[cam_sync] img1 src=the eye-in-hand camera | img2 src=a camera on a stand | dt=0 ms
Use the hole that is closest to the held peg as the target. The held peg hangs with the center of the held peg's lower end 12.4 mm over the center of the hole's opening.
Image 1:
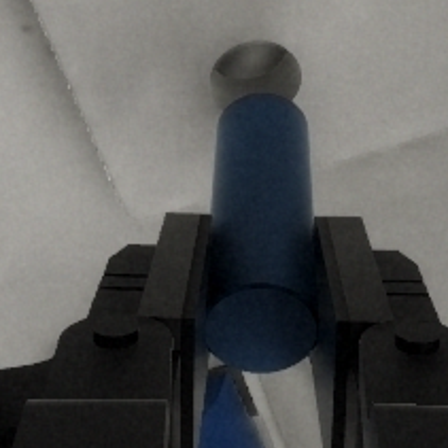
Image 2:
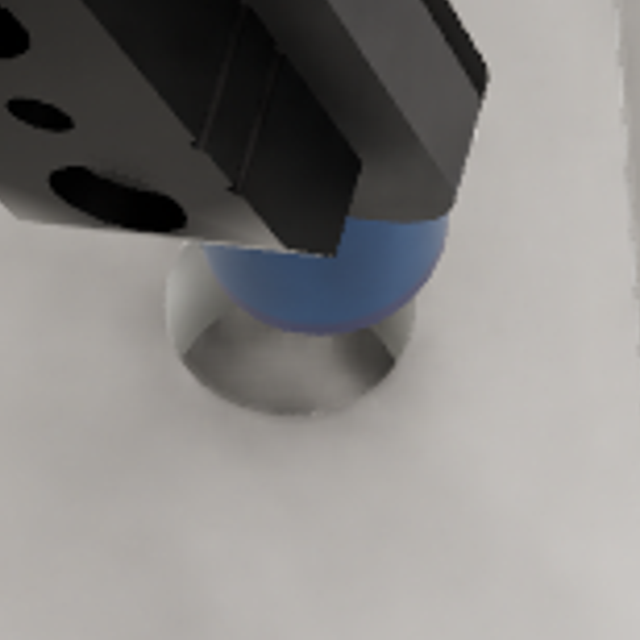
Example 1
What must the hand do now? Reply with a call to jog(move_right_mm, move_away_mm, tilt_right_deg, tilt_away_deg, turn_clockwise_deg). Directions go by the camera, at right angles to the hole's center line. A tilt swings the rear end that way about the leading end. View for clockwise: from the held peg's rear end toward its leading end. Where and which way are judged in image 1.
jog(0.9, -2.2, 7, 5, 0)
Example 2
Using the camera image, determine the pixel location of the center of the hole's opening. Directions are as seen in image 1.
(255, 81)
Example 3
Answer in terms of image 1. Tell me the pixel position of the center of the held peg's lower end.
(262, 130)
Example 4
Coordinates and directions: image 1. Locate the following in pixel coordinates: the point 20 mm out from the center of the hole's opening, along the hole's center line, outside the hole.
(271, 145)
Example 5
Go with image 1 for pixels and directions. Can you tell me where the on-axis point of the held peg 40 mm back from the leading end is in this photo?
(262, 280)
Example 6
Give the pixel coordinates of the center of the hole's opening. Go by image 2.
(290, 304)
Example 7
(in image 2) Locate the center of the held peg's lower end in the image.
(324, 221)
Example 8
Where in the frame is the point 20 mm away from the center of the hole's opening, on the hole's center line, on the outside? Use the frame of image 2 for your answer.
(292, 142)
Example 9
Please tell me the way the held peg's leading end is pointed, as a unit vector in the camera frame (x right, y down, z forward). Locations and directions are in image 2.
[0.06, 0.32, 0.95]
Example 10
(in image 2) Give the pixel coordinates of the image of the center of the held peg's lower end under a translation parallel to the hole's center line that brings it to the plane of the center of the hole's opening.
(321, 317)
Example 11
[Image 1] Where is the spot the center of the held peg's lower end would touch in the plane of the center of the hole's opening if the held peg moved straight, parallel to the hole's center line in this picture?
(253, 91)
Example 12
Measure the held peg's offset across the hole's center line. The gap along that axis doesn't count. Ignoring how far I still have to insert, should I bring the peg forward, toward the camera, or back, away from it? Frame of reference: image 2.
I should bring it back.
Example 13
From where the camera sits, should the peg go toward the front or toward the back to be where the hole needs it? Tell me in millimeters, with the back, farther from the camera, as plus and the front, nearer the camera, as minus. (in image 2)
+1 mm
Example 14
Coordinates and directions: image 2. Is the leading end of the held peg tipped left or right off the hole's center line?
right
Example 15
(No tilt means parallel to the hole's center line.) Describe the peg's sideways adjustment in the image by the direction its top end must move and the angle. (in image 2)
Right, 5.5°
